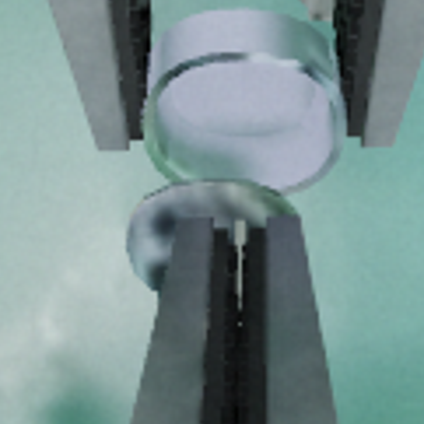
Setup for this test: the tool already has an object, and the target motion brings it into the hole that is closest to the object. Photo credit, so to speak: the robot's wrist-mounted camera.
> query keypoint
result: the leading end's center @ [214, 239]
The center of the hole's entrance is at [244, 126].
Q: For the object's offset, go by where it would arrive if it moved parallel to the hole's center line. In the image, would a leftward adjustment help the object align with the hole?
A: No
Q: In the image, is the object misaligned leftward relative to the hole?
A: Yes
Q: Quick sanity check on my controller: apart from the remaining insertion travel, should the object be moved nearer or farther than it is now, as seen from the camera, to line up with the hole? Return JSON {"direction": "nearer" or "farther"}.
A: {"direction": "nearer"}
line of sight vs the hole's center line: 31.6°
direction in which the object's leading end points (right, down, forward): [0.03, -0.47, 0.88]
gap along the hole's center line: 3 mm
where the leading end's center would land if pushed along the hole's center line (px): [215, 225]
